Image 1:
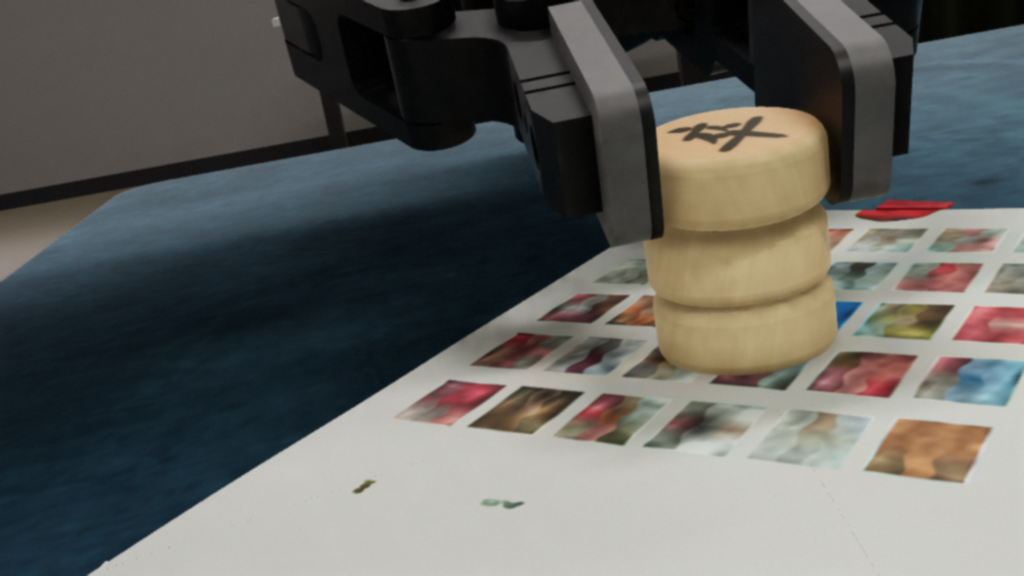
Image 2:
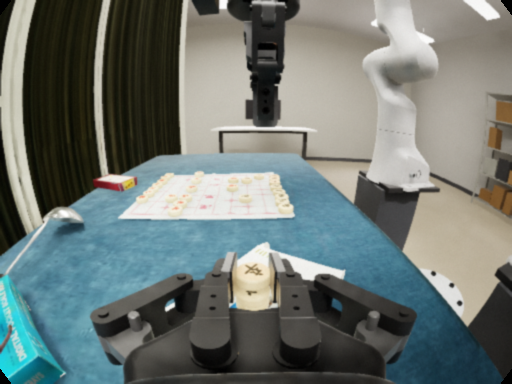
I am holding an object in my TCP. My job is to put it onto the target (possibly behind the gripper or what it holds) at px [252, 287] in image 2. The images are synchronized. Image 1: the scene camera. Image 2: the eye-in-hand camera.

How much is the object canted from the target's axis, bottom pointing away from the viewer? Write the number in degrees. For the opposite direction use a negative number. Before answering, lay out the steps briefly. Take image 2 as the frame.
If it were straight, the object would be seen about 46° from end-on
It's seen about 52° from end-on
Its tail end leans 52 - 46 = 6° away from the viewer, so its bottom points toward the viewer
Final answer: -6
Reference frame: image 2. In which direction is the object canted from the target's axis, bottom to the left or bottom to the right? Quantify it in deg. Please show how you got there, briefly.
Bottom at (252, 281)
10 mm back along its center line: (253, 270)
If it were straight, that would be at (252, 271)
The difference has a component of 0.1 px to the right
At about 1.43 px/mm, that's 0.1 / 1.43 = 0.1 mm
Its tail end leans asin(0.1 / 10) = 1° that way, so its bottom points to the left
Final answer: 1° left
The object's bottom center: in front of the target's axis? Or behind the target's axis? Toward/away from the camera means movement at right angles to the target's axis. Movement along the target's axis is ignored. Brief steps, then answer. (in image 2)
Image 2: bottom at (252, 281), target at (252, 287)
Image 1: bottom at (734, 200), target at (731, 212)
Let g be the gap along the axis, d the offset away from image 2's camera, and s the offset to the right in image 2
s ≈ 0.4 mm
In image 2 it looks 4.6 mm out along the axis: 0.7 g + 0.71 d = 4.6
In image 1 it looks 1.6 mm out along the axis: 0.97 g - 0.25 d - 0.06 s = 1.6
Solving: g = 2.7 mm, d = 3.8 mm
Final answer: Behind
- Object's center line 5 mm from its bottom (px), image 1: (730, 165)
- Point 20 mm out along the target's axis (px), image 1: (715, 69)
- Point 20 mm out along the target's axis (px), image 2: (252, 266)
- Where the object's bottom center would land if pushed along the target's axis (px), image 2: (252, 283)
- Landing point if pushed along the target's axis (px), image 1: (736, 219)
